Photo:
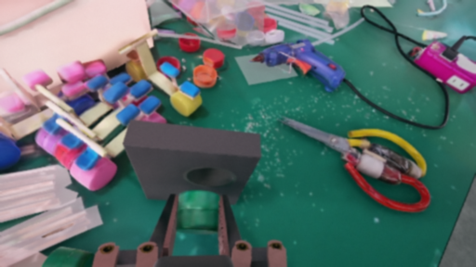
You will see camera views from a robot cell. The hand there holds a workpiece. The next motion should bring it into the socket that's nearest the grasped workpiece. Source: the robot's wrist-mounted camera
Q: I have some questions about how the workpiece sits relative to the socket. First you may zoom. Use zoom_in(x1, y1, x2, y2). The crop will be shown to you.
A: zoom_in(150, 147, 270, 267)
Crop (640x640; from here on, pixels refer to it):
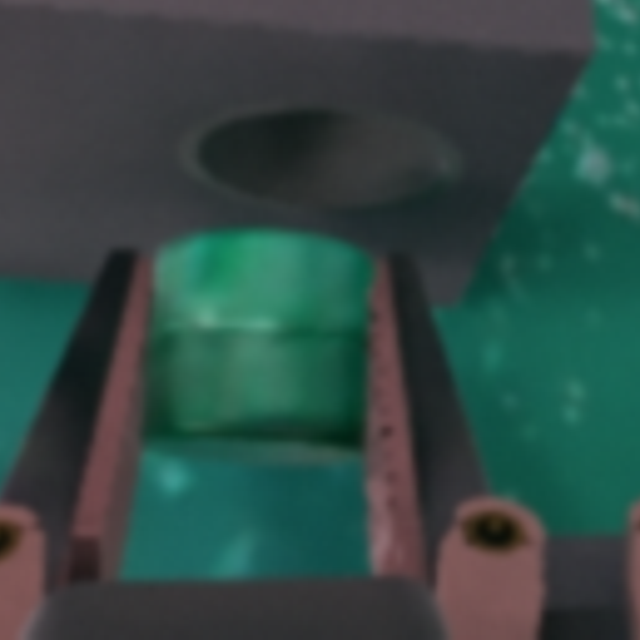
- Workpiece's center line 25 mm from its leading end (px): [249, 440]
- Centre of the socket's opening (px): [321, 162]
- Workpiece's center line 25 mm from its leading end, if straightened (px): [248, 438]
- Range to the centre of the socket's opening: 20.0 cm
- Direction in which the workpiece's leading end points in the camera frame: [0.02, -0.87, 0.49]
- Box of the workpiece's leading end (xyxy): [157, 225, 376, 281]

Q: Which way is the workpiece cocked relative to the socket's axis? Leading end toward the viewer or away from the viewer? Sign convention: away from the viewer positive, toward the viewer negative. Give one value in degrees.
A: -4

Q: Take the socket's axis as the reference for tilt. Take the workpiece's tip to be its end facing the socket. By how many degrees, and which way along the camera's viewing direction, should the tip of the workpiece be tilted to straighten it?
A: 4° away from the camera
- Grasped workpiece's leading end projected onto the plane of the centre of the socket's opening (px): [278, 158]
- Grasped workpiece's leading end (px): [268, 256]
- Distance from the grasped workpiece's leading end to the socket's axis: 7 mm
